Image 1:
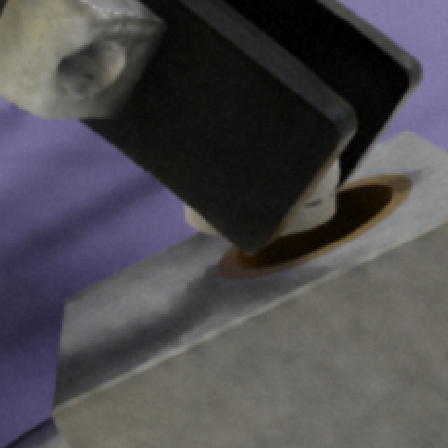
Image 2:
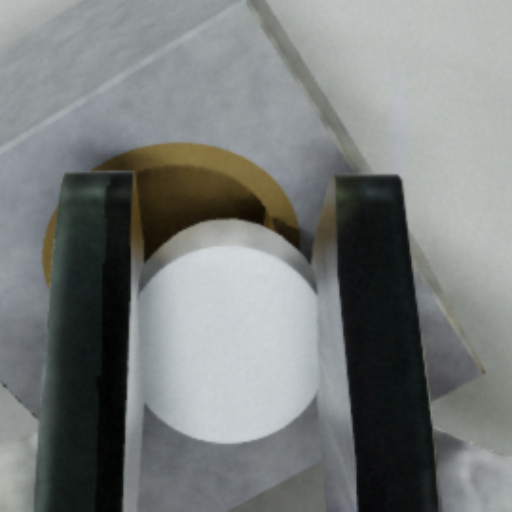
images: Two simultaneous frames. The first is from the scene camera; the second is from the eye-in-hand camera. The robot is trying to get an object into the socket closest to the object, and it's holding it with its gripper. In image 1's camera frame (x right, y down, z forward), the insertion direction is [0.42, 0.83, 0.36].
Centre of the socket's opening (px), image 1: (312, 225)
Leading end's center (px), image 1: (260, 214)
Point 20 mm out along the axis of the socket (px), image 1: (253, 95)
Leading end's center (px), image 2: (227, 306)
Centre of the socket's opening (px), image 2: (173, 256)
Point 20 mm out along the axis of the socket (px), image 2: (190, 370)
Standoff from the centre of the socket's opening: 5.5 mm
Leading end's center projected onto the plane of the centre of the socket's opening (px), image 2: (221, 278)
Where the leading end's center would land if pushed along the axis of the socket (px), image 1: (277, 248)
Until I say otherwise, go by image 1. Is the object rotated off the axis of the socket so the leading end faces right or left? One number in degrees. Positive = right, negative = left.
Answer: -21
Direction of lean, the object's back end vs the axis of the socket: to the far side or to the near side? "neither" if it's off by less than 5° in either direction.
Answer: neither
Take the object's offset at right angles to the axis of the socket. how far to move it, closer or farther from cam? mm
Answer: farther, 3.2 mm
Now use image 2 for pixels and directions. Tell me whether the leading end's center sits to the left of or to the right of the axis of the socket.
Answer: Right
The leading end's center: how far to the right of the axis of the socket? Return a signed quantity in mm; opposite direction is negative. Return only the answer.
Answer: 5.1
